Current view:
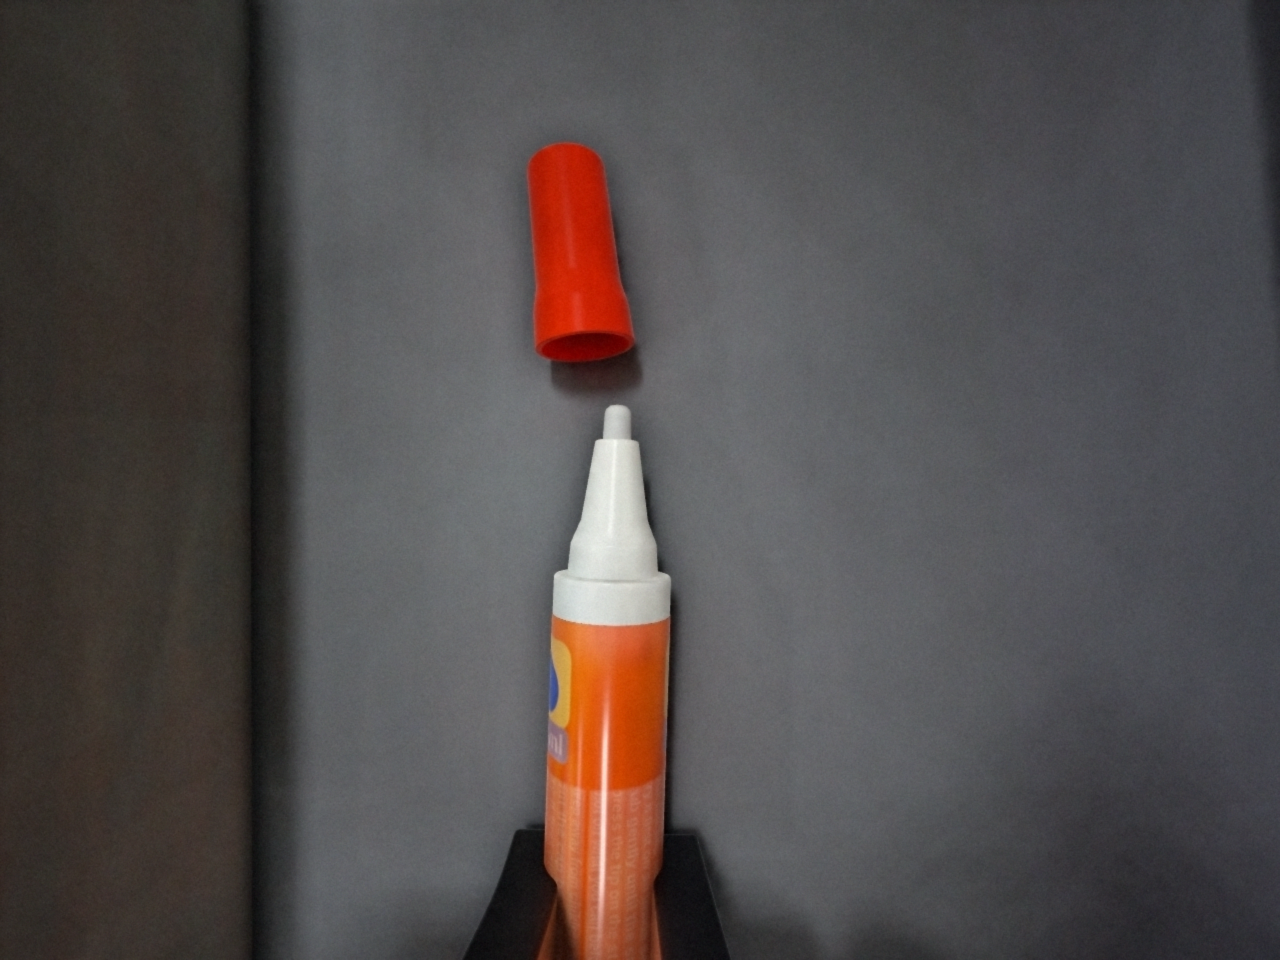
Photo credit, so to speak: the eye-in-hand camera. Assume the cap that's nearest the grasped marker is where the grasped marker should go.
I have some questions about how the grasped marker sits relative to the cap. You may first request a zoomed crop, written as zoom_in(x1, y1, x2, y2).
zoom_in(420, 250, 750, 580)
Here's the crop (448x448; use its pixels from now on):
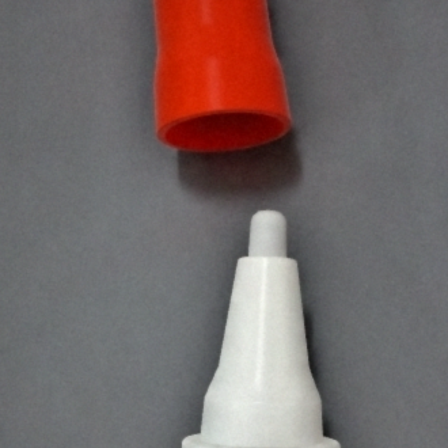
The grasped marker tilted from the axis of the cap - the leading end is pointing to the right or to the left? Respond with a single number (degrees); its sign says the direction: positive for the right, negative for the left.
8
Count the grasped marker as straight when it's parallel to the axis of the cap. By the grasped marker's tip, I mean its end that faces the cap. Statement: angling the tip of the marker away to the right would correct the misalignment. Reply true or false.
false
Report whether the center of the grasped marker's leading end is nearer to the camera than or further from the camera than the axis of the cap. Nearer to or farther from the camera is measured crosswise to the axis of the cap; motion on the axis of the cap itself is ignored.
Nearer
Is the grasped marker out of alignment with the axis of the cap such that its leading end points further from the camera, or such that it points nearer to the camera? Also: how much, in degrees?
0°
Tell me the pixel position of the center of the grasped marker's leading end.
[269, 211]
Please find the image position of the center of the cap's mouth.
[224, 132]
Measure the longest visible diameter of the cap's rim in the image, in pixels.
120 px
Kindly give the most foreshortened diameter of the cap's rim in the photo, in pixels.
36 px
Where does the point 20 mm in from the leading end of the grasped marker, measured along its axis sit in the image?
[262, 406]
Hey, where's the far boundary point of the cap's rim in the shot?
[228, 149]
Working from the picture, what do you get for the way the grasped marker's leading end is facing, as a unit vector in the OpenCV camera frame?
[0.03, -1.00, 0.05]
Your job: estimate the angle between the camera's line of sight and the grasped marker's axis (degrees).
79°
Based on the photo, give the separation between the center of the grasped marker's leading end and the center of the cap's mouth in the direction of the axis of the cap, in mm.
9.5 mm
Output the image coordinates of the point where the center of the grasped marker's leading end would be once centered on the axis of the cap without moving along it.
[234, 219]
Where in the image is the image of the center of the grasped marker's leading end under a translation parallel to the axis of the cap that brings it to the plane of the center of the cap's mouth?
[259, 121]
